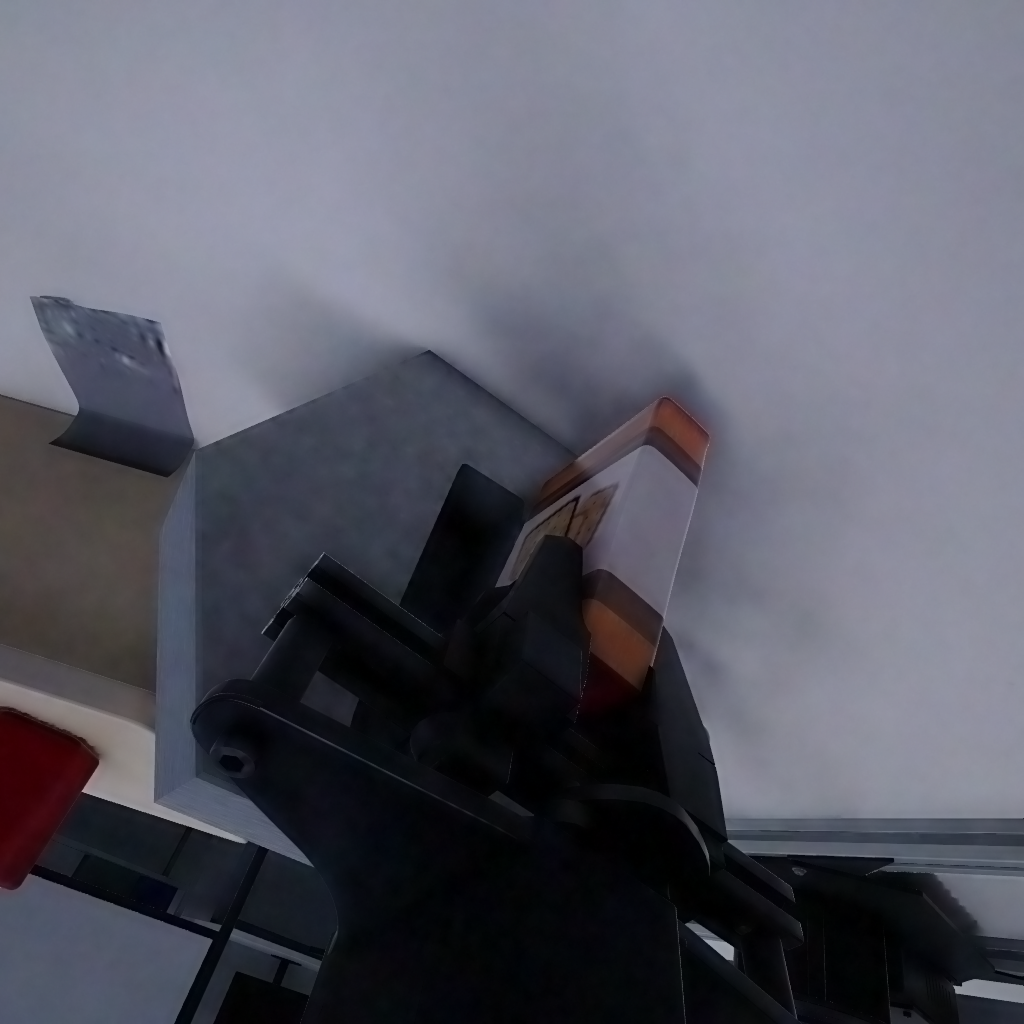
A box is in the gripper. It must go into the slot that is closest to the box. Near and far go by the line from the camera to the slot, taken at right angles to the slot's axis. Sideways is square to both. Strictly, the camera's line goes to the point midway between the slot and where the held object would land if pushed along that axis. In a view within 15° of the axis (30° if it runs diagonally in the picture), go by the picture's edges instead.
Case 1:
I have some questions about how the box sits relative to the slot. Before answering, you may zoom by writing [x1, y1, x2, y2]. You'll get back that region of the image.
[220, 390, 810, 980]
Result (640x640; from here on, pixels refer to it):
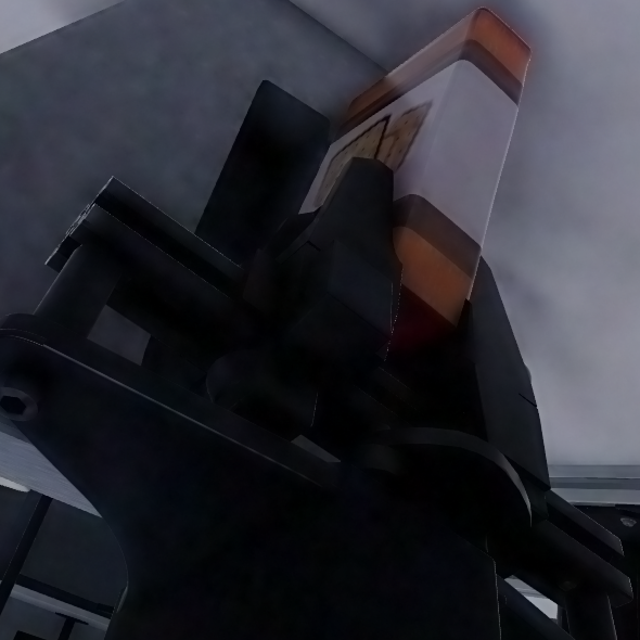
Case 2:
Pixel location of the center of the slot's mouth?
(250, 225)
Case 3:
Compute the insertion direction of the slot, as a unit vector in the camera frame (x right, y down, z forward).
[-0.55, 0.41, 0.72]
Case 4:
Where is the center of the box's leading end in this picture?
(327, 225)
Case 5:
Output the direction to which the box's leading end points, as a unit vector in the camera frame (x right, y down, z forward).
[-0.55, 0.41, 0.73]
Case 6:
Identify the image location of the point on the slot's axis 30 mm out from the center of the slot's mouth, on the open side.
(326, 175)
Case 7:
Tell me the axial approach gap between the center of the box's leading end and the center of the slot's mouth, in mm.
0.6
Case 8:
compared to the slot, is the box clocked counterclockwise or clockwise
clockwise
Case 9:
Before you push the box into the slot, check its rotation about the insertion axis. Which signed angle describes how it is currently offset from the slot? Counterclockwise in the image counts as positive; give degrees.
-6°
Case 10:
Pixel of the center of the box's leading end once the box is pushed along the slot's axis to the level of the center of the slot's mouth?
(325, 226)
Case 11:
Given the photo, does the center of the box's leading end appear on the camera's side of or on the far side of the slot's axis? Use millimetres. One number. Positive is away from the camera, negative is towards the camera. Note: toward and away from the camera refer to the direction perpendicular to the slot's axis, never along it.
18.6
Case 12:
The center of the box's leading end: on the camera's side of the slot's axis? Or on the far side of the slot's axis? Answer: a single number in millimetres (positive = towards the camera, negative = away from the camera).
-18.6
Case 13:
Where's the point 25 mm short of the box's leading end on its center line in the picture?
(393, 188)
